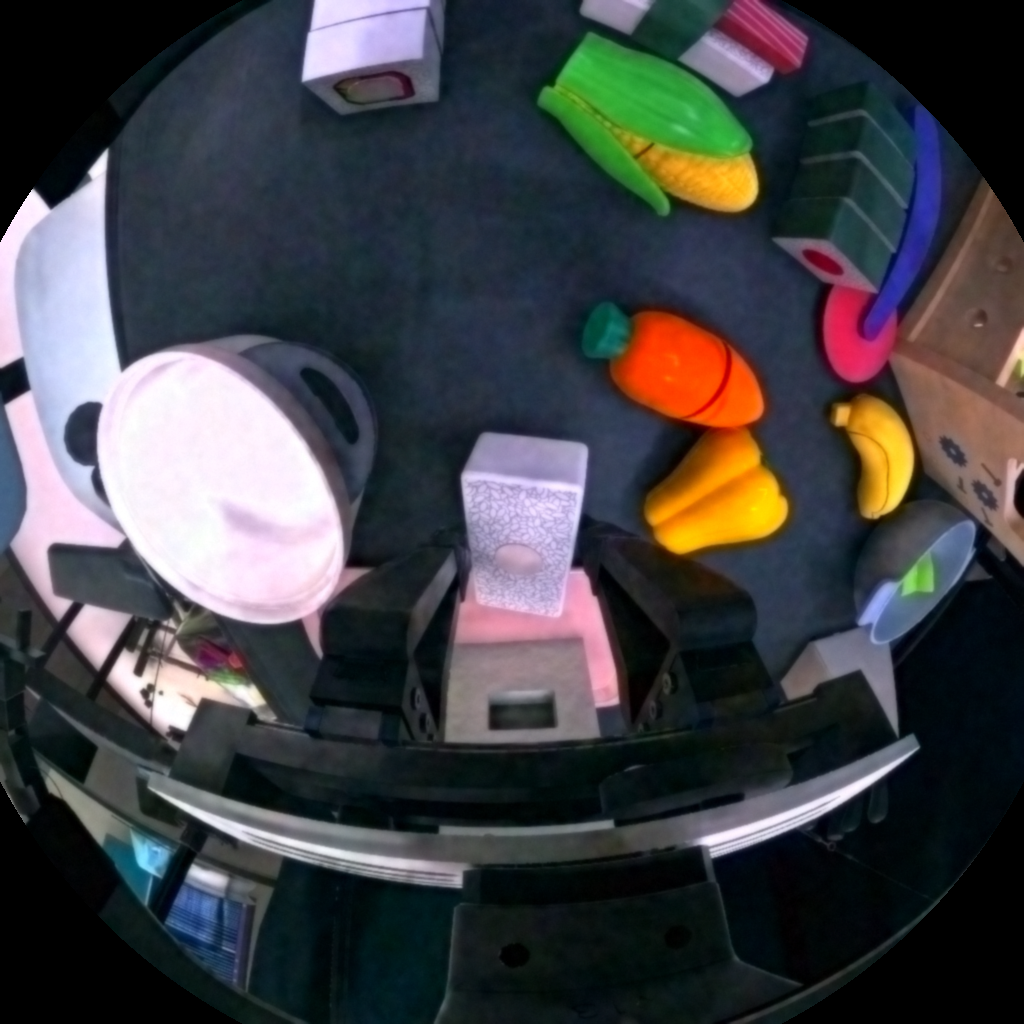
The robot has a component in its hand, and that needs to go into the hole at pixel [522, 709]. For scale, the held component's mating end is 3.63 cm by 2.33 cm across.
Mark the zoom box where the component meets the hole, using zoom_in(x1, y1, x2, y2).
zoom_in(370, 350, 790, 770)
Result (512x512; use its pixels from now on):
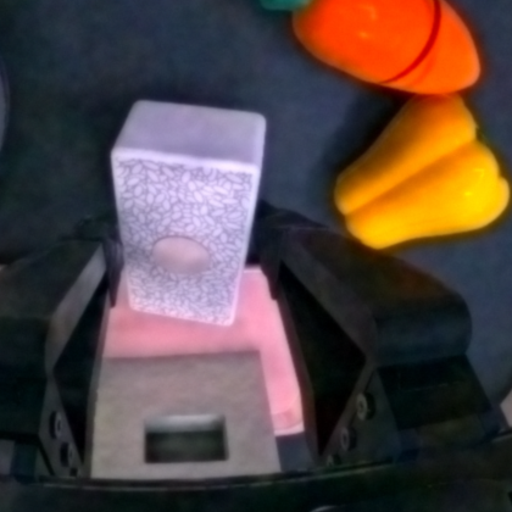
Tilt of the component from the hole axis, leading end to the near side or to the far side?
far side
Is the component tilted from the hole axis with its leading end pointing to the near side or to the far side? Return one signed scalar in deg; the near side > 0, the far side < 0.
-10
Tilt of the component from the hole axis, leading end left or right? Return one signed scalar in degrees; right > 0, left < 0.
0
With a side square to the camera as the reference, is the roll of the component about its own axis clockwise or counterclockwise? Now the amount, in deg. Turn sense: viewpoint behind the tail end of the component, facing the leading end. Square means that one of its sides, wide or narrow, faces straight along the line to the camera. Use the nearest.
10 degrees clockwise
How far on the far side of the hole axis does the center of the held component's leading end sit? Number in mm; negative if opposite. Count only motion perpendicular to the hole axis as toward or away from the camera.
18.6
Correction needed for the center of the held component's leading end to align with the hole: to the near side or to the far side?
near side
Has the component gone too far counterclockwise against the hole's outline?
No
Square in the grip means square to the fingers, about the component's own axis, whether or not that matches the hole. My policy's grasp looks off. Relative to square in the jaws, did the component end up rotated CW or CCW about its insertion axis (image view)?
CW
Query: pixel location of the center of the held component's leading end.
(186, 292)
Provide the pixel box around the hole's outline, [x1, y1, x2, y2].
[143, 413, 229, 463]
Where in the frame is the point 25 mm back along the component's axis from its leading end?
(187, 247)
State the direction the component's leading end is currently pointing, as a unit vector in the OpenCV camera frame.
[0.01, 0.71, 0.70]
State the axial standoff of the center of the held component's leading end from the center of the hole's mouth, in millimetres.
75.9
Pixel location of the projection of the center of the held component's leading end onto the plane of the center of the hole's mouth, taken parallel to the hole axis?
(185, 403)
